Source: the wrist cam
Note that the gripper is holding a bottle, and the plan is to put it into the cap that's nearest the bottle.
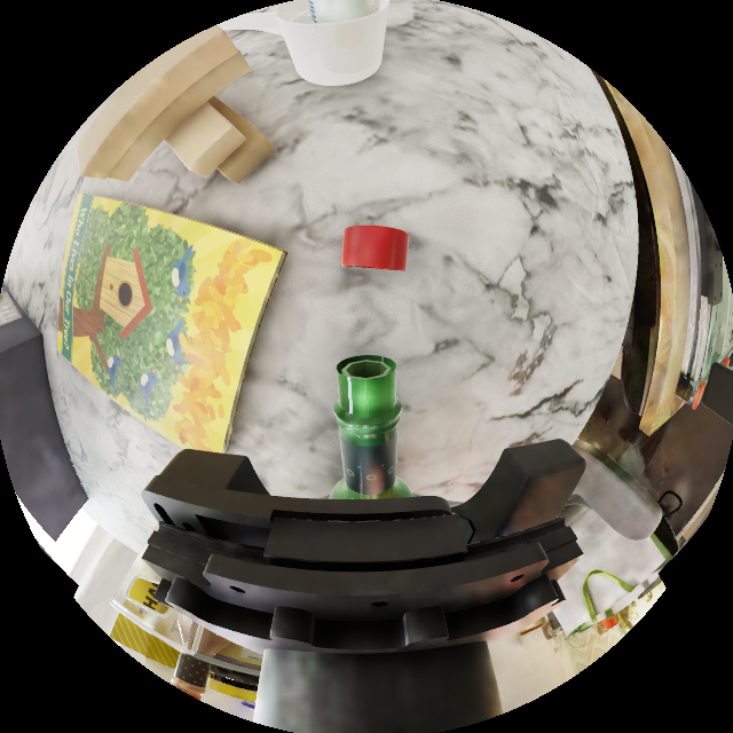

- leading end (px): [366, 365]
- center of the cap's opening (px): [373, 267]
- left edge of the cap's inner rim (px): [342, 265]
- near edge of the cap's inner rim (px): [373, 267]
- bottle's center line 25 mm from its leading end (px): [368, 421]
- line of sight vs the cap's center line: 88.9 degrees
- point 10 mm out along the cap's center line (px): [371, 294]
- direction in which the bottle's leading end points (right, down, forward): [-0.03, -0.92, -0.39]
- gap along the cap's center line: 35.6 mm
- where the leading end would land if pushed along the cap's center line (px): [374, 267]
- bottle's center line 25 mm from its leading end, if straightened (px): [361, 422]
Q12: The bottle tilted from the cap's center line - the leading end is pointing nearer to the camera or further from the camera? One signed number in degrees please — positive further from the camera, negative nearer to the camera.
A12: -2.4
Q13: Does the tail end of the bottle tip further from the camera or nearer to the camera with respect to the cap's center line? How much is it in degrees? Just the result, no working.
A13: further, 2.4 degrees
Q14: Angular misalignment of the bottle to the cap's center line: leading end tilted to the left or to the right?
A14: left
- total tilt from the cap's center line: 6.8 degrees
